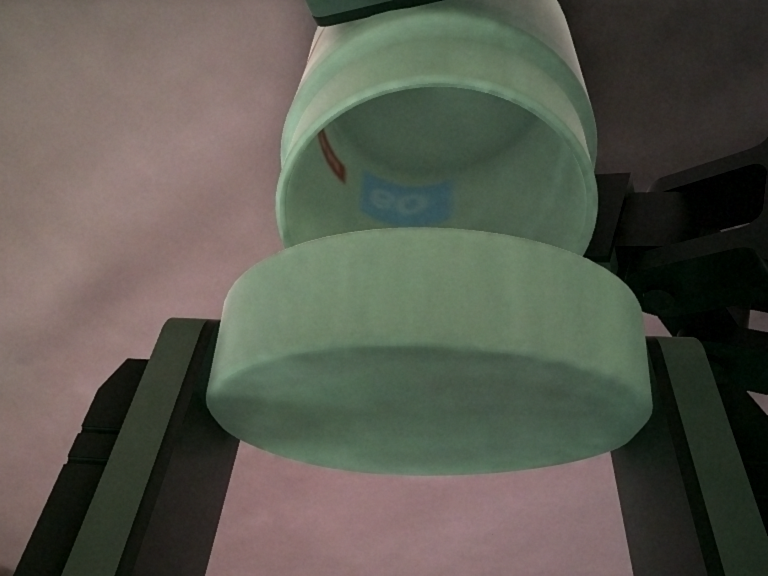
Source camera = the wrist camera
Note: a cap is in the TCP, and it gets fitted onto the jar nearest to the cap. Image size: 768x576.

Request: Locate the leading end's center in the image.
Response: (428, 332)
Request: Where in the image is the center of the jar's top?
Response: (434, 227)
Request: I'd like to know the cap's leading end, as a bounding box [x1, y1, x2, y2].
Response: [224, 221, 642, 396]
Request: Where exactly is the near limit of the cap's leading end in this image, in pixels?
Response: (432, 221)
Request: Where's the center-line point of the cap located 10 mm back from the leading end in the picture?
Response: (427, 403)
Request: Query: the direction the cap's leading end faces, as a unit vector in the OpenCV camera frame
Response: [0.05, -0.89, 0.46]
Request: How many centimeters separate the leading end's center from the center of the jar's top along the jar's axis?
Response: 1.46 cm
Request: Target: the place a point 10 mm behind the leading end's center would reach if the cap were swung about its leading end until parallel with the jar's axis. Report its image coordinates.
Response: (426, 391)
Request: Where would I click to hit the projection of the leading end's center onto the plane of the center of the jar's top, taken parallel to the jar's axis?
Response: (431, 260)
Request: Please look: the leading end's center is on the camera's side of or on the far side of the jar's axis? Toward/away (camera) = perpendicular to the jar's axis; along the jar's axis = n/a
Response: far side
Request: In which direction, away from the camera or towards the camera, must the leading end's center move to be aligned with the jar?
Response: towards
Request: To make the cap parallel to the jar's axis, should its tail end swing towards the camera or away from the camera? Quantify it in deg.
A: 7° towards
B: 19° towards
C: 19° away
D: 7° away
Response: B
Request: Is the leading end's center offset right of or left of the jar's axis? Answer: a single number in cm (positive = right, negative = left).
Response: -0.04
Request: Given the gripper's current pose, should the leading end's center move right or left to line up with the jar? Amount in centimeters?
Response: 0.04 cm right
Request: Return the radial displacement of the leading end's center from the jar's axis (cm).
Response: 0.65
